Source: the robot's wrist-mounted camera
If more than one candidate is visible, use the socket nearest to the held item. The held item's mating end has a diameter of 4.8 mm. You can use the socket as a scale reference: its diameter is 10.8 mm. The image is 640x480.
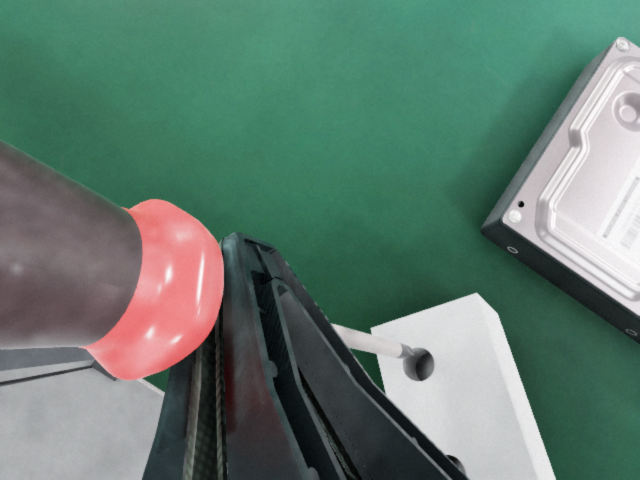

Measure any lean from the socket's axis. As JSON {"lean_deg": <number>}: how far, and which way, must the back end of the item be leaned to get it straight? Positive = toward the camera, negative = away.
{"lean_deg": 2}
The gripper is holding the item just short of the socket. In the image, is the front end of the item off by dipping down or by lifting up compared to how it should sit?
up
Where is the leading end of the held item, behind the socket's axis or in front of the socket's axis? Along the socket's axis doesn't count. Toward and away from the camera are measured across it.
Behind
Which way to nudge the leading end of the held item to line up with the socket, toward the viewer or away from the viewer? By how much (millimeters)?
Toward, 2.5 mm
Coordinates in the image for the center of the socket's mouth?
[418, 364]
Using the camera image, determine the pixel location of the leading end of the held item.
[411, 353]
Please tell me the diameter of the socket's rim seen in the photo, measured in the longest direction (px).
34 px
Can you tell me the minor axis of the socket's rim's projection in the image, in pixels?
32 px
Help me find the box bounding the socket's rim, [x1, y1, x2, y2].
[402, 347, 434, 381]
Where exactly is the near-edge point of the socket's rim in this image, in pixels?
[433, 370]
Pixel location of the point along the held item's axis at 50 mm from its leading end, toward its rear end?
[337, 333]
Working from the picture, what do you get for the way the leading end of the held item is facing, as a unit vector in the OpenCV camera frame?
[0.51, 0.28, 0.81]
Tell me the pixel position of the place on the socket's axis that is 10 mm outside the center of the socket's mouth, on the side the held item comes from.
[407, 360]
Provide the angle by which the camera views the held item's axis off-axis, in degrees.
22°
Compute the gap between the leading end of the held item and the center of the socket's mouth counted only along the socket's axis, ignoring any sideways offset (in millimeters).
1.8 mm
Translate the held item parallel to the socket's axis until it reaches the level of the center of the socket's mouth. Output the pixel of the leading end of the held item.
[413, 354]
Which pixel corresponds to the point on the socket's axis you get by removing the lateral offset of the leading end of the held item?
[416, 363]
